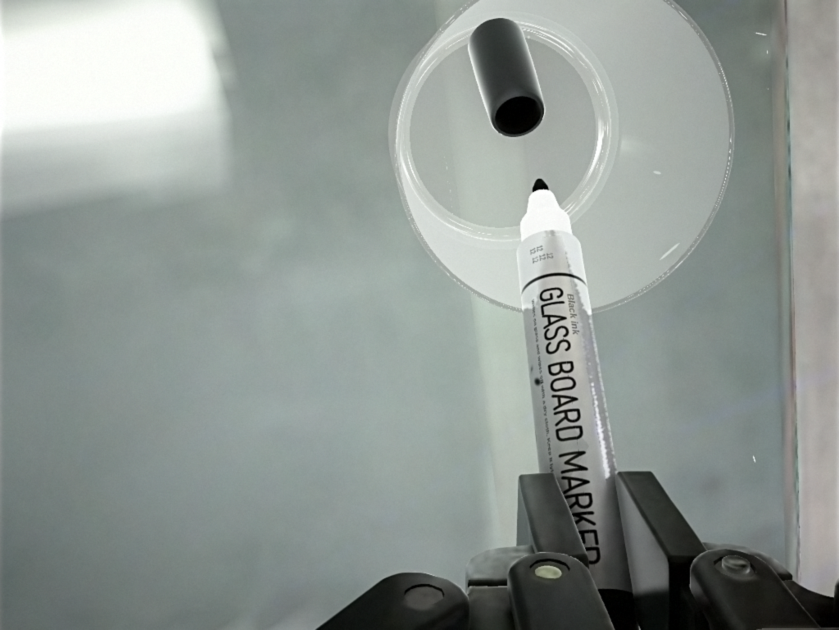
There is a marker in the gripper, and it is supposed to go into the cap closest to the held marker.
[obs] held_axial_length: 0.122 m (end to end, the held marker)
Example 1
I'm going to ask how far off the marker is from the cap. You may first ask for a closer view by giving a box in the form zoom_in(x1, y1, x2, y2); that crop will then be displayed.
zoom_in(390, 50, 640, 300)
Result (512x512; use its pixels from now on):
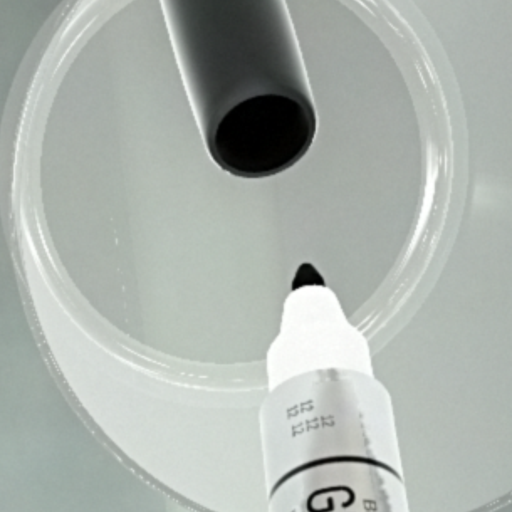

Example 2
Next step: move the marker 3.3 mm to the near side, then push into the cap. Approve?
No. That move goes the wrong way. Tilt the marker's back end 6.7° right, pivoting on its leading end. Shift the marker 3.3 mm to the far side. Then guide it straight in.
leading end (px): (305, 266)
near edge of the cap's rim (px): (250, 97)
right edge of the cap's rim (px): (308, 118)
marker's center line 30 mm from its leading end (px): (329, 449)
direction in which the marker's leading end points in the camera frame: [-0.01, -0.81, 0.58]
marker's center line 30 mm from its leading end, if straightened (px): (357, 436)
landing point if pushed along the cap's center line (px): (259, 115)
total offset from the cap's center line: 3.3 mm
